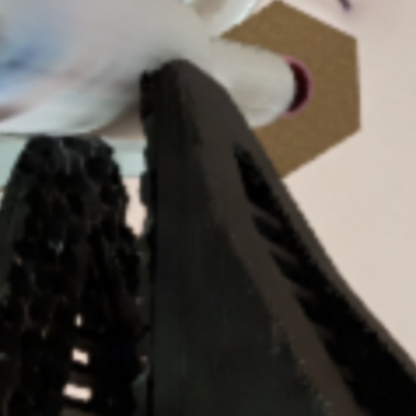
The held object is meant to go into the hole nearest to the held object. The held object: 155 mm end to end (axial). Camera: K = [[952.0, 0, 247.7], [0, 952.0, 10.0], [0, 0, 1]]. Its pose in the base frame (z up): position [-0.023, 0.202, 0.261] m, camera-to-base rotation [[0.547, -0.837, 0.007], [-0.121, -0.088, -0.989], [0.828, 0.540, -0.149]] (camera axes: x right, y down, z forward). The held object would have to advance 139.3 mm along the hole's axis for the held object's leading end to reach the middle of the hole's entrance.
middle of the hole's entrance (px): [280, 87]
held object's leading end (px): [256, 88]
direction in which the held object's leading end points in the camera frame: [0.36, 0.17, 0.92]
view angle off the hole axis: 5°
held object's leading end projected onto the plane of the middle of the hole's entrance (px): [301, 90]
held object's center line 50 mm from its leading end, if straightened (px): [218, 85]

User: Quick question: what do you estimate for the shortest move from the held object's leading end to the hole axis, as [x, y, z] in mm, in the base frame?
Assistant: [-2.9, 0.0, -6.6]

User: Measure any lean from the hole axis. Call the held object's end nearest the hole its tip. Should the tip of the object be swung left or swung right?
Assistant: It should be swung left.

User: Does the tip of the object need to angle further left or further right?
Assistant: Further left

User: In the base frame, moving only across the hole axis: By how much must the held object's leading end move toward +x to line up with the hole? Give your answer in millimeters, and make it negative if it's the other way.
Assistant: -3

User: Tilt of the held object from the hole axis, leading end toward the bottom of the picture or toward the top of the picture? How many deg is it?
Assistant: down, 5°

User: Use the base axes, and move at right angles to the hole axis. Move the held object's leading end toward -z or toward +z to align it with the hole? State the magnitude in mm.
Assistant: -z, 7 mm

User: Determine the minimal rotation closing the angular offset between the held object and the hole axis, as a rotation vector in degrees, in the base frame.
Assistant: [14, 0, -4]

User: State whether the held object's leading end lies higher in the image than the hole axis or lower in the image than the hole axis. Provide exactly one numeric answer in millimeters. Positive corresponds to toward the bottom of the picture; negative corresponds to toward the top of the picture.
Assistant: 1
